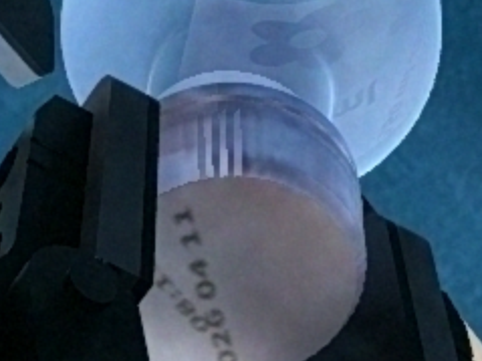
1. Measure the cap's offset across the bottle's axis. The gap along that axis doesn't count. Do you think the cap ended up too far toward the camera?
No
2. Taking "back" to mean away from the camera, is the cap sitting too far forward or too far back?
too far back
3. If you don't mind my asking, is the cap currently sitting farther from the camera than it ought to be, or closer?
farther
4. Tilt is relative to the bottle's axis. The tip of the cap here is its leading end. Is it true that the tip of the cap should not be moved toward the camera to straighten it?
Yes
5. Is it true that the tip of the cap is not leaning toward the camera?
No
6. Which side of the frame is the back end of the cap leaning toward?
Right
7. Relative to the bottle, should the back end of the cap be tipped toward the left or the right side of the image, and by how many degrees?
Toward the left side, 6.1 degrees
